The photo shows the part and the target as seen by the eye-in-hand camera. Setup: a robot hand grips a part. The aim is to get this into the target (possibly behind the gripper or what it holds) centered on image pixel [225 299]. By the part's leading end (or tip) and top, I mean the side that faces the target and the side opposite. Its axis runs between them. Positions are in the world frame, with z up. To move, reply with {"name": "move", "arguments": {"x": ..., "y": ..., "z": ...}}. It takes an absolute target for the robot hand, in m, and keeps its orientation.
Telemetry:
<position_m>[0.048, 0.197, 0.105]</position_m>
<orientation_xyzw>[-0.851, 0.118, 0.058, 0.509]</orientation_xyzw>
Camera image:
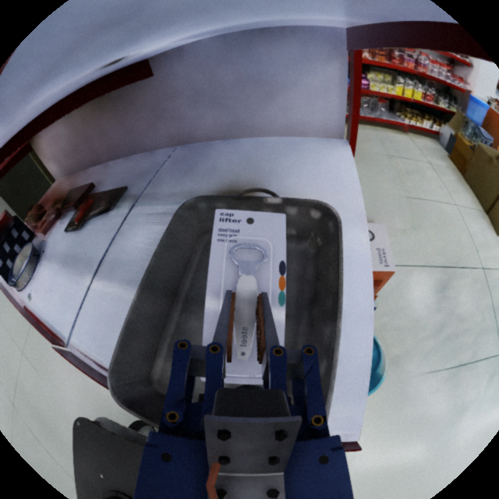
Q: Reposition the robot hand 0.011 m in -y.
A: {"name": "move", "arguments": {"x": 0.048, "y": 0.186, "z": 0.105}}
